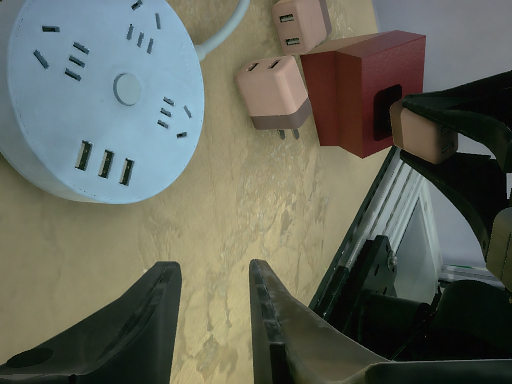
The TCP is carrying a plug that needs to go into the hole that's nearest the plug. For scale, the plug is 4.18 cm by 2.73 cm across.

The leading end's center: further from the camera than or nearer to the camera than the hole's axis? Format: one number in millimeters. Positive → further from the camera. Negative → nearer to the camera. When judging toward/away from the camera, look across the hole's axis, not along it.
-0.3
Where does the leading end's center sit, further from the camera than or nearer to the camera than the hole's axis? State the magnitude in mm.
0.3 mm nearer
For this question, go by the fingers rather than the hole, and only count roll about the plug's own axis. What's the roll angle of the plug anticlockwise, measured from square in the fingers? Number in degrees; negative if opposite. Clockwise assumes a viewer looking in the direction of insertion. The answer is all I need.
10
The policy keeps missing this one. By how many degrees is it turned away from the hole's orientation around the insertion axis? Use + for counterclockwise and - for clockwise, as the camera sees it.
11°
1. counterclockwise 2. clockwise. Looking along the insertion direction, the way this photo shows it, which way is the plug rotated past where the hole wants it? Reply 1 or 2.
1
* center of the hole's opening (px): (387, 113)
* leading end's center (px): (388, 113)
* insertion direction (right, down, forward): [-0.49, -0.41, 0.77]
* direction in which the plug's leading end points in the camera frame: [-0.49, -0.44, 0.76]
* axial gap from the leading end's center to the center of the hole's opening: 1.1 mm
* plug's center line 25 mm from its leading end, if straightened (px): (410, 121)
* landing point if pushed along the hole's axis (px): (387, 112)
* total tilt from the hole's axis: 2°
